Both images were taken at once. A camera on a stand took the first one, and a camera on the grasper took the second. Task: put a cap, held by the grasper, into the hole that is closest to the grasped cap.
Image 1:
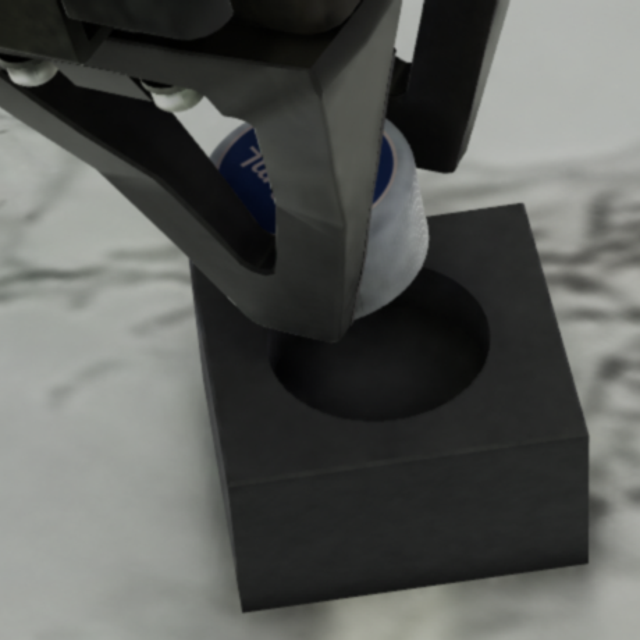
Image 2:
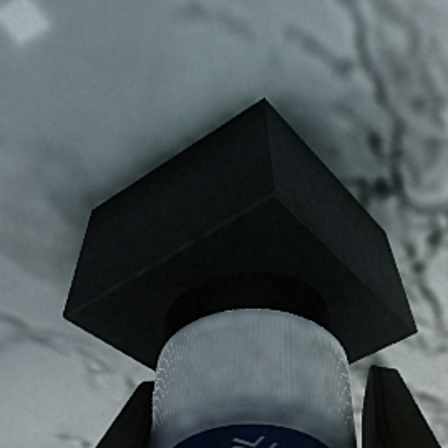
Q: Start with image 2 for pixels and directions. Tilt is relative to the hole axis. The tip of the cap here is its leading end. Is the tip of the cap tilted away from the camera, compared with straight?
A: Yes
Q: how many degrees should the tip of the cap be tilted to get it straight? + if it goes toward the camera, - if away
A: +4°
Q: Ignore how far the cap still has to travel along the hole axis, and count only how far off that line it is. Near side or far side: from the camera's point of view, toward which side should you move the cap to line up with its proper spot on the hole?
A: Far side
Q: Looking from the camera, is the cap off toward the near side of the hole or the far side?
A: Near side
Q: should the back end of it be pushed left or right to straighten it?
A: right
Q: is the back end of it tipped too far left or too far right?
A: left
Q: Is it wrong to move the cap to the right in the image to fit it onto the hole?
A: Yes
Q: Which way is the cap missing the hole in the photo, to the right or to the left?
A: It's missing it to the right.
